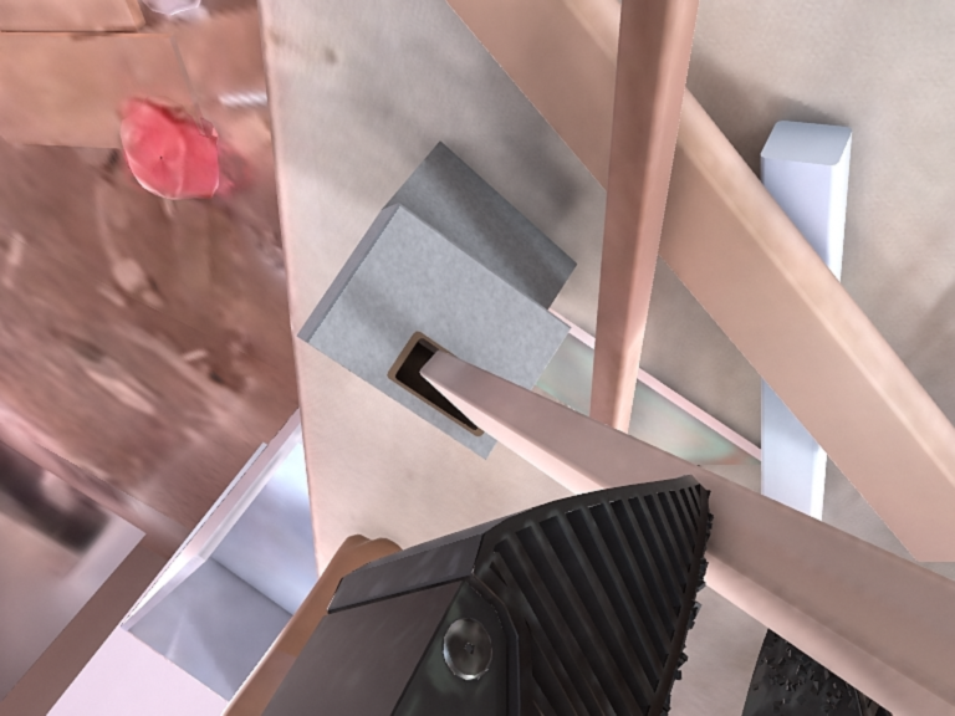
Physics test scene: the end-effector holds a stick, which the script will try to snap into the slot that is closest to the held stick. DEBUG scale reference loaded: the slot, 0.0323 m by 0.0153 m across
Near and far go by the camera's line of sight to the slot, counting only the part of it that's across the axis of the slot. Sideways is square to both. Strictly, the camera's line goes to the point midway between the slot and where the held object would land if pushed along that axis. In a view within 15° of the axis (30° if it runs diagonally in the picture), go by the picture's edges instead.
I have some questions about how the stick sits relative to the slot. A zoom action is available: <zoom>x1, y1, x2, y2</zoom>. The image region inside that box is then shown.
<zoom>340, 300, 590, 550</zoom>
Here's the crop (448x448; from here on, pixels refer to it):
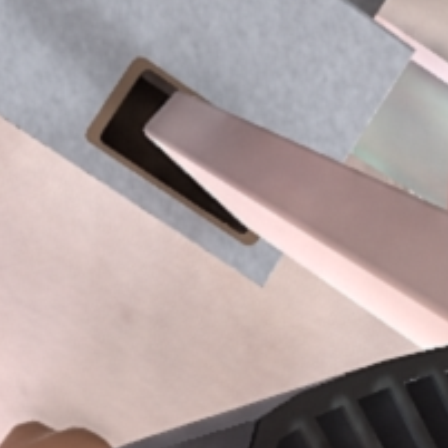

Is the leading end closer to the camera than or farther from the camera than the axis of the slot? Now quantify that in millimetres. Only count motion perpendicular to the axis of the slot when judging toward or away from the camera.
farther, 3.4 mm

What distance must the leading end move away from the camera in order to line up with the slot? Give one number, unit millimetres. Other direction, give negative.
-3.4

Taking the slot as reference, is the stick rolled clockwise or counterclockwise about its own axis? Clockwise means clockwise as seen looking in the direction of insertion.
clockwise

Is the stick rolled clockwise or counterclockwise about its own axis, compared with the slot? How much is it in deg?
clockwise, 9°
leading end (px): [214, 159]
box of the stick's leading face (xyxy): [140, 87, 286, 230]
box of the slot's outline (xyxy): [97, 66, 291, 237]
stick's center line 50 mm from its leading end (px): [291, 204]
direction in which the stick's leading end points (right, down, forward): [-0.25, -0.10, 0.96]

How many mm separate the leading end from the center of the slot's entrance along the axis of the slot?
Can't tell exactly when looking along the axis: probably 0 to 24 mm. A look from the side would help.
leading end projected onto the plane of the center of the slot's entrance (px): [212, 158]
